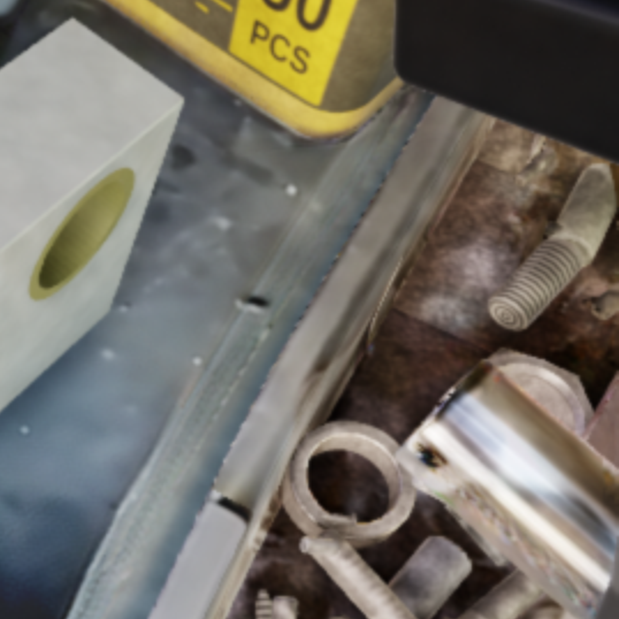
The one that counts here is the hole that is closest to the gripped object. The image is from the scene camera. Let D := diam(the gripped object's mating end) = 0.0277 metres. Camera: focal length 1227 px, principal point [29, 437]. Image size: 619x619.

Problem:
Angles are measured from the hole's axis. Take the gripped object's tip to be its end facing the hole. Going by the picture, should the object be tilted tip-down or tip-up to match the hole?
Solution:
tip-down

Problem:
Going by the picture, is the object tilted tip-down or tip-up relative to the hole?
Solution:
tip-up

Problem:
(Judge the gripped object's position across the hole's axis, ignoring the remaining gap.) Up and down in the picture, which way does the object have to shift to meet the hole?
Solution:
Down

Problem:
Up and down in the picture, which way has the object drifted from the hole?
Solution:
Up

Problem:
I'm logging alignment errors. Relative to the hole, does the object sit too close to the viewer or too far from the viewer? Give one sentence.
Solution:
It sits too close to the viewer.
